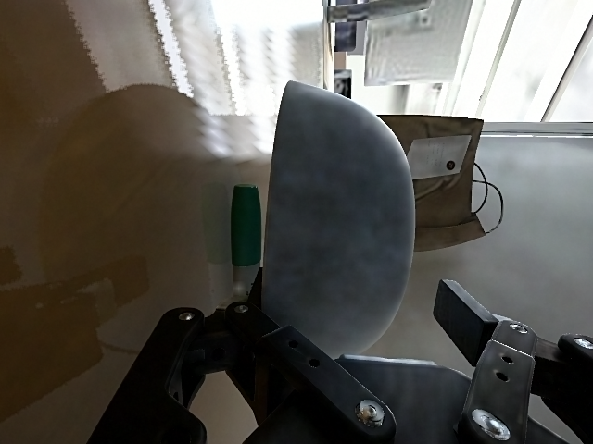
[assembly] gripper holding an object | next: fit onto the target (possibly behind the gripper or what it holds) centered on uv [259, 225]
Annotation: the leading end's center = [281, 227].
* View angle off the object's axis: 86°
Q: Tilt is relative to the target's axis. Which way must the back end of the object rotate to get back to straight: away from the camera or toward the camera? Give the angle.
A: Toward the camera, 9°
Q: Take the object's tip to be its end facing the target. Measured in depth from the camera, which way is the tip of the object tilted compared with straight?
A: Toward the camera
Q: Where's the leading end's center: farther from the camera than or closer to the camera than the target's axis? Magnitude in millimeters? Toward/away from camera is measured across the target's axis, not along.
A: Unclear from this view: somewhere between 3.0 mm closer and 7.0 mm farther. I'd look again from closer, or from another side.
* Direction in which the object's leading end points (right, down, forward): [-1.00, -0.08, 0.02]
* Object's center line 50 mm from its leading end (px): [357, 233]
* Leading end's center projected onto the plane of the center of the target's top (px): [259, 226]
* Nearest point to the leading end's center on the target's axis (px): [281, 227]
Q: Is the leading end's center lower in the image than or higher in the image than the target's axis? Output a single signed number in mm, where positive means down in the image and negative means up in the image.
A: +0.1
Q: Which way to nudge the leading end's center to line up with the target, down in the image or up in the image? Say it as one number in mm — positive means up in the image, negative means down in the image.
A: +0.1
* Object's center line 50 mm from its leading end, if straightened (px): [359, 233]
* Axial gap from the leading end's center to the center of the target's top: 15.2 mm
